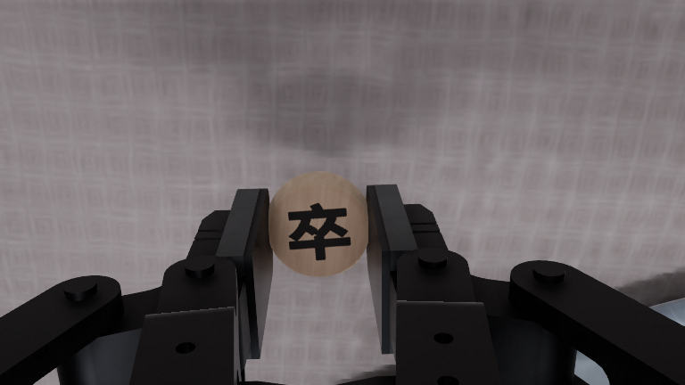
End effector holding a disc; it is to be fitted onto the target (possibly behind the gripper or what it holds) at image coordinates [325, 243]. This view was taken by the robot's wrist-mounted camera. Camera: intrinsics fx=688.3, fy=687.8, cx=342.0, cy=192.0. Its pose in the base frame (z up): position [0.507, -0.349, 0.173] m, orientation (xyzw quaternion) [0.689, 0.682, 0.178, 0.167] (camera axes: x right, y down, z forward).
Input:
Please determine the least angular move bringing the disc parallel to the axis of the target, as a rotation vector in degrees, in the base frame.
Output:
[1, 10, 0]

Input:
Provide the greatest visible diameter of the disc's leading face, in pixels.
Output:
97 px

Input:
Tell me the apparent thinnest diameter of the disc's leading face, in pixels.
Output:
91 px

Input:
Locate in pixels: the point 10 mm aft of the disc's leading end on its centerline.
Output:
(318, 231)

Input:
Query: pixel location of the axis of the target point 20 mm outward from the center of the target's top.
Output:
(324, 285)

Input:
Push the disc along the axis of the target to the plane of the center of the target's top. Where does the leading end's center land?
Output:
(319, 180)

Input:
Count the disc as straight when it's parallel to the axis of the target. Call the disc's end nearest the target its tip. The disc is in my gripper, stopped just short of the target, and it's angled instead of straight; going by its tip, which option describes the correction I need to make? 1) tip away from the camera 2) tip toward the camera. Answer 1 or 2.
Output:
2

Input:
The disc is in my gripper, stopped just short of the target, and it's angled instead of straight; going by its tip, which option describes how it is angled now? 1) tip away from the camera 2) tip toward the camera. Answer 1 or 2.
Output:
1

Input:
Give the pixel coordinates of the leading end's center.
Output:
(318, 216)

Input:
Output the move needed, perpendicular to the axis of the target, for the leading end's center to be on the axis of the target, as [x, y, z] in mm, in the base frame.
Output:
[19.9, 1.0, 0.0]

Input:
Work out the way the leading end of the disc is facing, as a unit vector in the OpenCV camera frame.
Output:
[-0.03, -0.31, 0.95]

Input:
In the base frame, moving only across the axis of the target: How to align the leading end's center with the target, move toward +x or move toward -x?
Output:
+x

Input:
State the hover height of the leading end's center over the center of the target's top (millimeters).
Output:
19 mm

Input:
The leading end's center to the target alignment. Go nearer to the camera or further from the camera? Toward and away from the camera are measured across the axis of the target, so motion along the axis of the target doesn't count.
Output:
Further

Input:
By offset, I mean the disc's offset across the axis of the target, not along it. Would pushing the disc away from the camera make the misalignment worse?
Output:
No
